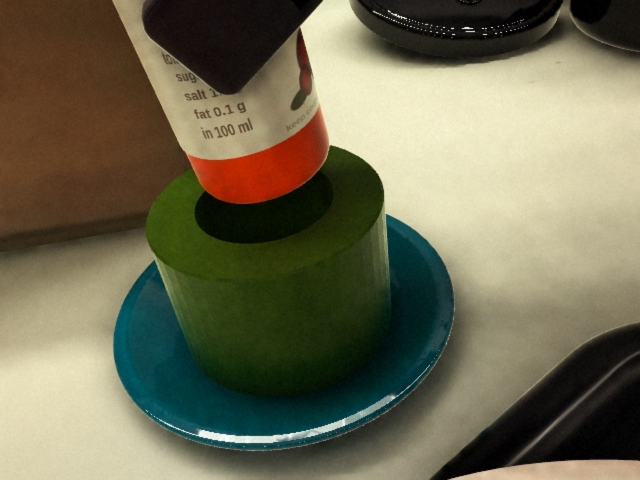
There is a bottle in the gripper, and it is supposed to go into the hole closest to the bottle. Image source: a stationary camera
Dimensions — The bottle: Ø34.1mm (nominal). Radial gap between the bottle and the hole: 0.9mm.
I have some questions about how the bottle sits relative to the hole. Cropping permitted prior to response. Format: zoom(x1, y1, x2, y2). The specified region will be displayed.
zoom(130, 20, 390, 280)
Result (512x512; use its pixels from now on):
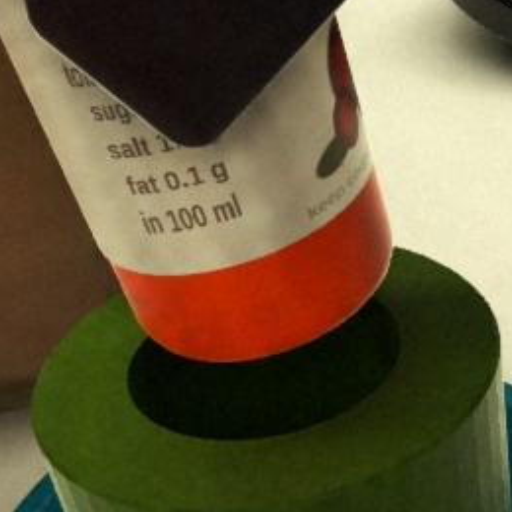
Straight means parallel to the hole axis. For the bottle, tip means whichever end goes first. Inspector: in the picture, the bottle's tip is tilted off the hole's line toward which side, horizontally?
Right
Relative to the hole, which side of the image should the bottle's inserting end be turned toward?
Left
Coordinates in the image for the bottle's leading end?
[269, 289]
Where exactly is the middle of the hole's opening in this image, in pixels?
[263, 353]
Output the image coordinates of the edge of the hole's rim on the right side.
[398, 325]
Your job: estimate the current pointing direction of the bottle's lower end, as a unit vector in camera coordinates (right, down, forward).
[0.24, 0.73, 0.64]
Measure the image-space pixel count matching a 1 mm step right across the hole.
7.7
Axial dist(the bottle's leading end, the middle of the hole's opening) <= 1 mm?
no
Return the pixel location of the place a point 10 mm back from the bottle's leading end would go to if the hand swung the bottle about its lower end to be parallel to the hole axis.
[254, 218]
